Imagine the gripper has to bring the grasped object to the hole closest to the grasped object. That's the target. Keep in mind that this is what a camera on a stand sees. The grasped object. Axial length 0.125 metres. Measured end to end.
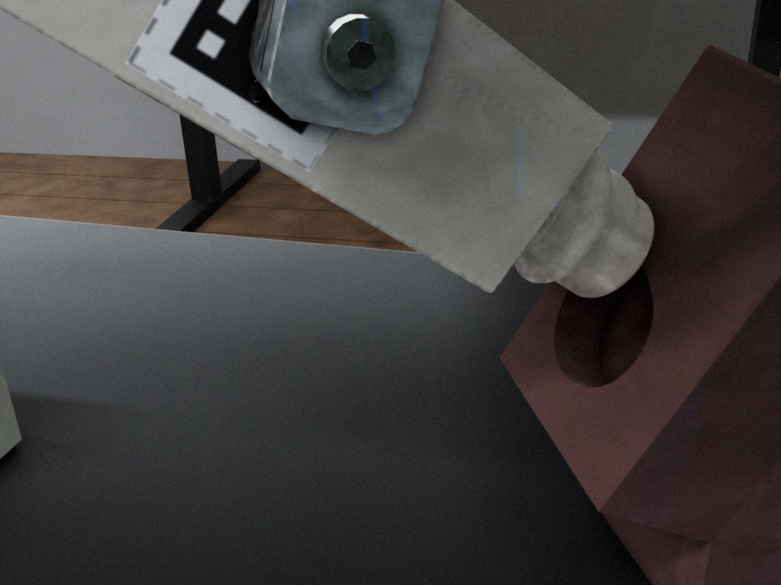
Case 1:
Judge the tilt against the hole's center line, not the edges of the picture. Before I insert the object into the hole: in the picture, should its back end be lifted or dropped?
Dropped
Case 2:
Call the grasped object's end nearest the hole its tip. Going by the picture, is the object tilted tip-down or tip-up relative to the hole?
tip-down
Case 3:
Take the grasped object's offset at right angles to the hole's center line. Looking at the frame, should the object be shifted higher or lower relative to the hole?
Lower
